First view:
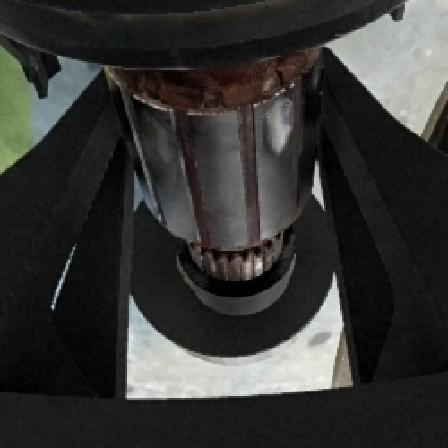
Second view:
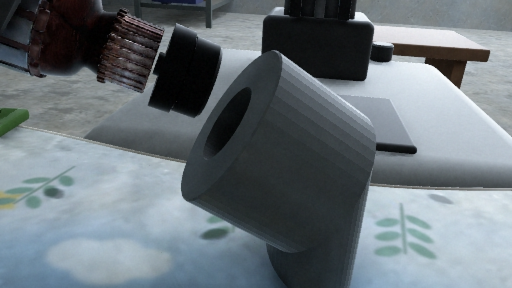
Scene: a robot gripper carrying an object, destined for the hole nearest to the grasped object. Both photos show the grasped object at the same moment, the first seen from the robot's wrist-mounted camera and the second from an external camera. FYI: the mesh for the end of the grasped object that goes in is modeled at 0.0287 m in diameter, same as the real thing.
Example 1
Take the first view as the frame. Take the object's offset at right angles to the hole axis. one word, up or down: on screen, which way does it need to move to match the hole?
up
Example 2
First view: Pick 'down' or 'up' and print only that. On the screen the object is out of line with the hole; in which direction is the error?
down
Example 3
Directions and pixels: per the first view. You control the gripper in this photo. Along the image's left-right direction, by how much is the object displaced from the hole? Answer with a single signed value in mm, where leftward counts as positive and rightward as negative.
-3.3 mm
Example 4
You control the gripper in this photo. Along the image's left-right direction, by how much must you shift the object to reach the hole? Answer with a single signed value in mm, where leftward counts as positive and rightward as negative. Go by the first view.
+3.3 mm
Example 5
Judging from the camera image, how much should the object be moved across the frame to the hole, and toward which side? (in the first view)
3.3 mm toward the left
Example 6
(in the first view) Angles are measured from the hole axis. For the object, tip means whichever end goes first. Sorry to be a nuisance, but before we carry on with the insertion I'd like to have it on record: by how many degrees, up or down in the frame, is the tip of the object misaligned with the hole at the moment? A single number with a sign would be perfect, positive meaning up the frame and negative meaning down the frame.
-12°
